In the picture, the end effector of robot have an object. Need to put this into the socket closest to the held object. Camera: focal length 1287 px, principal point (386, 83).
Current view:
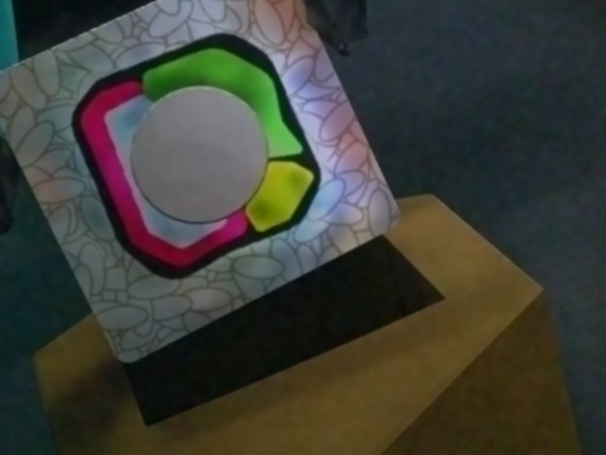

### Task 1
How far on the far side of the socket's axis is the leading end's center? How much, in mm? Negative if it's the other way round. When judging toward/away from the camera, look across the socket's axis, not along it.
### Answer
0.3
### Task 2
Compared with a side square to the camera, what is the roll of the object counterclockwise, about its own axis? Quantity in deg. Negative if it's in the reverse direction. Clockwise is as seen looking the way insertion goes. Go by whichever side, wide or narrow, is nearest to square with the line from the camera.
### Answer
3.1
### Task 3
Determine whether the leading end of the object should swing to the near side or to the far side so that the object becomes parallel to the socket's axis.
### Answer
Far side
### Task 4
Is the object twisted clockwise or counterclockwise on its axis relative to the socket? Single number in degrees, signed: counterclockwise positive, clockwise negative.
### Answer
-1.7
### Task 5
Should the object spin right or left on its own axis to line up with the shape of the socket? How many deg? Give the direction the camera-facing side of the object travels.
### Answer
Right, 1.7 deg
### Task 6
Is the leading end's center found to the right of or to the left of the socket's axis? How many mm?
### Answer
Left, 0.9 mm
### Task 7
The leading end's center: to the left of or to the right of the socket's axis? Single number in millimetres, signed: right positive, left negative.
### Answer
-0.9
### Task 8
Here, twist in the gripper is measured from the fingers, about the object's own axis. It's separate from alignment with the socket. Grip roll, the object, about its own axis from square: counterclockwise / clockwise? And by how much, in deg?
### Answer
Counterclockwise, 11.2 deg
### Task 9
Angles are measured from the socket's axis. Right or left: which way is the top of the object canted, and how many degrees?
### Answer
Left, 7.6 degrees
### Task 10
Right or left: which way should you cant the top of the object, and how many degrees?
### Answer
Right, 7.6 degrees
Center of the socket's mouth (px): (274, 321)
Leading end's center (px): (253, 278)
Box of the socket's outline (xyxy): [113, 231, 447, 429]
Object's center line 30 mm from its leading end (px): (149, 61)
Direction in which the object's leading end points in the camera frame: [0.41, 0.90, 0.13]
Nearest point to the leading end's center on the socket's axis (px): (260, 277)
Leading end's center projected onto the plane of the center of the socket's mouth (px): (267, 322)
